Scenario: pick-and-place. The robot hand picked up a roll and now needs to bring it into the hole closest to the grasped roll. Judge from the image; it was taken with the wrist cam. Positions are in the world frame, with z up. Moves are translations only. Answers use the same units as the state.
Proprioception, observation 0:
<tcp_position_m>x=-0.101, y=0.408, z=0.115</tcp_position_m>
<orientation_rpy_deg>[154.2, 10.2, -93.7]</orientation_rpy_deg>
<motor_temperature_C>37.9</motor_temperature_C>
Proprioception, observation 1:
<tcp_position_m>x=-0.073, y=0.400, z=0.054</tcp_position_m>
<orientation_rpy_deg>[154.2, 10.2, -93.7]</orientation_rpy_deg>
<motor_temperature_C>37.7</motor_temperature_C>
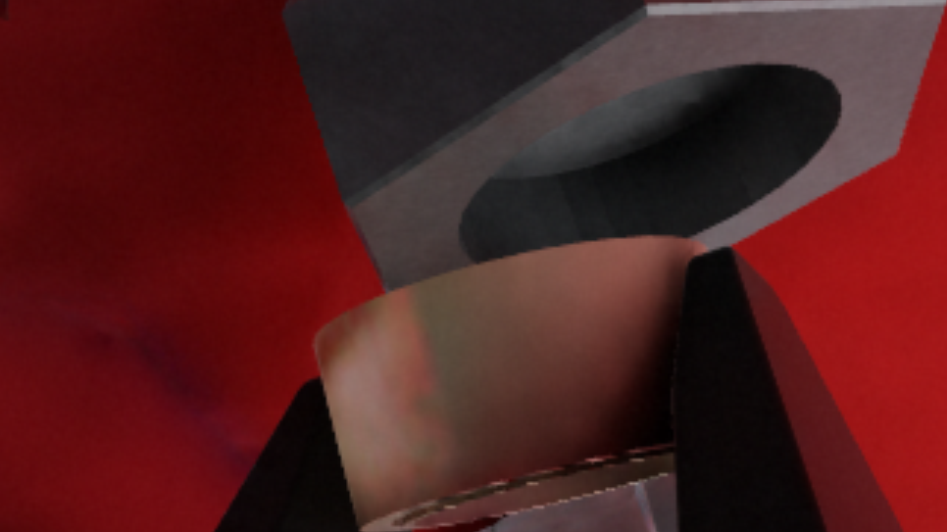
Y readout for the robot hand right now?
0.400
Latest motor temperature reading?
37.7 C
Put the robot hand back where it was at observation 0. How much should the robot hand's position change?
x=-0.028, y=0.008, z=0.061
